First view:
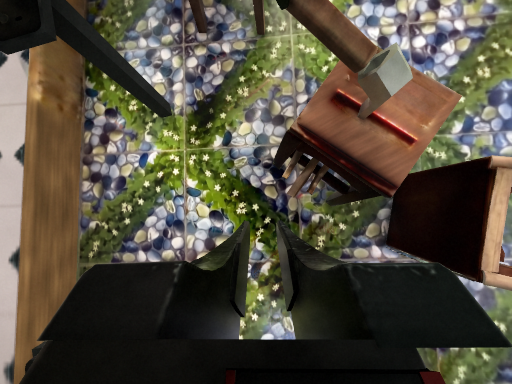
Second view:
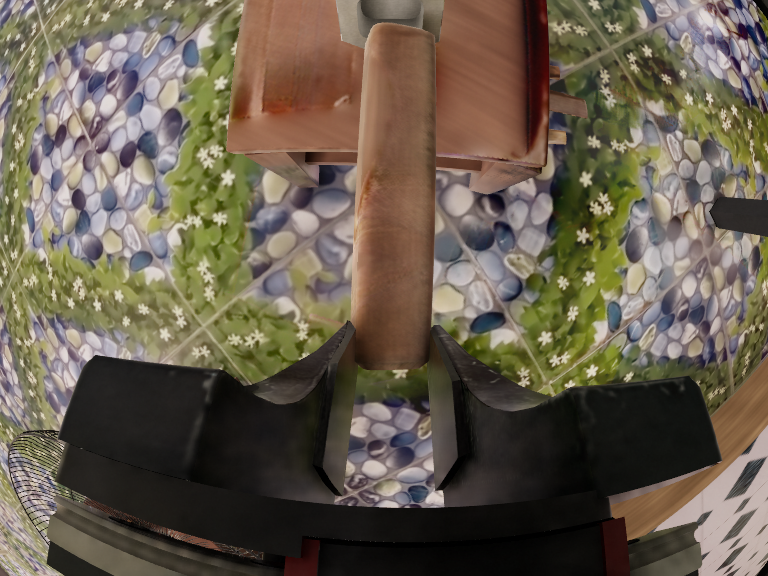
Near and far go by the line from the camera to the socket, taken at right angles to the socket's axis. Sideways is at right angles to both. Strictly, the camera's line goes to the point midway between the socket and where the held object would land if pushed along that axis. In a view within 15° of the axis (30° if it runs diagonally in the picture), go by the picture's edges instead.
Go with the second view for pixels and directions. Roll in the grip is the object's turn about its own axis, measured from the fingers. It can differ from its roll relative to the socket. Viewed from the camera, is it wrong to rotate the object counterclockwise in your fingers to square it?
No
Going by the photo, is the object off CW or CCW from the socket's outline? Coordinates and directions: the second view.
It's off 16° CW.
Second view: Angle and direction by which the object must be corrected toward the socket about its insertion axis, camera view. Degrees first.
16° counterclockwise
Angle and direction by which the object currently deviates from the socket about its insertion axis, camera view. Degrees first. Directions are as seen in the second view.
16° clockwise
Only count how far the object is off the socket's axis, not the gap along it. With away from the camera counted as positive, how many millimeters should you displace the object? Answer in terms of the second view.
-6.0 mm
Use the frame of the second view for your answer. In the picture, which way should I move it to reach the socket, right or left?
left
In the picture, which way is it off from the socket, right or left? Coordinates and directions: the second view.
right
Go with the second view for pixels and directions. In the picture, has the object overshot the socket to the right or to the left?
It has overshot to the right.
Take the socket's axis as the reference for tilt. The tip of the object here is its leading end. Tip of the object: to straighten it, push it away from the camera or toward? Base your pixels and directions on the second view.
Away
